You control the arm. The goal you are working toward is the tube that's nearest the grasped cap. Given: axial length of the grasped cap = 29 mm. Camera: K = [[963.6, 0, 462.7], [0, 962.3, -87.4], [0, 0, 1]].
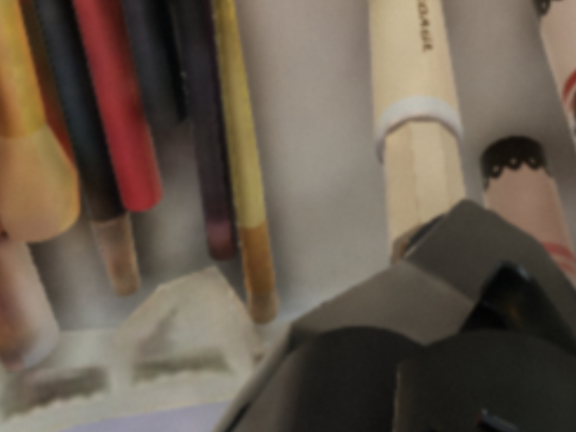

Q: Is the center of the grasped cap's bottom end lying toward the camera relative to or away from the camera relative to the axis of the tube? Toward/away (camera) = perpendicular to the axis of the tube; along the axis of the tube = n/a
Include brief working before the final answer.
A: Leading end at x=455, y=250, tube at x=431, y=252
Gap along the axis ≈ 4.6 mm
Pushed straight on, it lands at x=452, y=228
Its miss has a component of 21.5 px toward the camera
Scale that way ≈ 4.34 px/mm
Offset = 21.5 / 4.34 = 5.0 mm
Answer: Toward

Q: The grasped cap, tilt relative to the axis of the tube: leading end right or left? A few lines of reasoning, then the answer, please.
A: Leading end at x=455, y=250
10 mm back along its center line: x=476, y=297
If it were straight, that would be at x=462, y=301
The difference has a component of 14.0 px right
At about 6.62 px/mm, that's 14.0 / 6.62 = 2.1 mm
Its tail end leans asin(2.1 / 10) = 12° that way, so its leading end points left
Answer: Left

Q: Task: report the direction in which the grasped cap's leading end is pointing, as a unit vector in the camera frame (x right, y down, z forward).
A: [-0.32, -0.42, 0.85]
